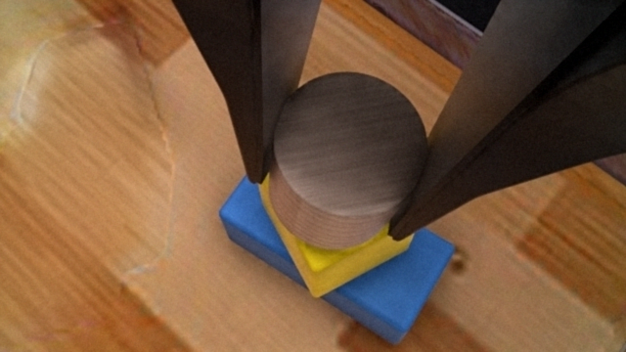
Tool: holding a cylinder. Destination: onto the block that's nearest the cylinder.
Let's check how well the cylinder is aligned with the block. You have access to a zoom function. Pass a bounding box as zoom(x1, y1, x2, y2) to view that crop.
zoom(120, 2, 470, 352)
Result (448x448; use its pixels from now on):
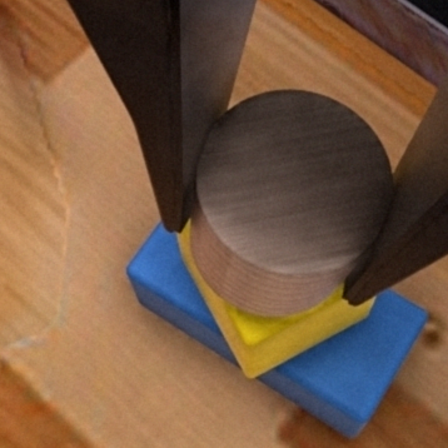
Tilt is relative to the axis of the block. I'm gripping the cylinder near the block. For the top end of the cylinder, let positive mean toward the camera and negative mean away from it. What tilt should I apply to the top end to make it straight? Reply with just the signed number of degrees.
-3
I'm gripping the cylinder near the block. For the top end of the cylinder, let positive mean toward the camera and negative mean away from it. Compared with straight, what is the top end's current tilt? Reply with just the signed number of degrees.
3
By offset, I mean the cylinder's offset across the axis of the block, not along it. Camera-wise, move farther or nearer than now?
Farther
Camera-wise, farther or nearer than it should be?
Nearer
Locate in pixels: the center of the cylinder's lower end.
(272, 236)
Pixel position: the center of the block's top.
(277, 235)
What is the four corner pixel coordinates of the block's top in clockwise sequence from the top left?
(167, 202), (304, 135), (391, 270), (247, 347)
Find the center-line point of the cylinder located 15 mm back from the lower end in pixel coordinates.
(283, 208)
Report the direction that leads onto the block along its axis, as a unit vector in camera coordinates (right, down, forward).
[0.01, 0.38, 0.93]
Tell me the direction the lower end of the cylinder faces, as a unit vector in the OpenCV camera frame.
[-0.10, 0.32, 0.94]
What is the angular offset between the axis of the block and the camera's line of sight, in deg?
21
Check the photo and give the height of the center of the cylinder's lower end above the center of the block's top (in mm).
6.4
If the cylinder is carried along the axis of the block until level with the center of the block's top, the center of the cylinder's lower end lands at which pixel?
(271, 248)
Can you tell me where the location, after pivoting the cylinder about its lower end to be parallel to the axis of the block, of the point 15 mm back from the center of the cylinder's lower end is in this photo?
(273, 203)
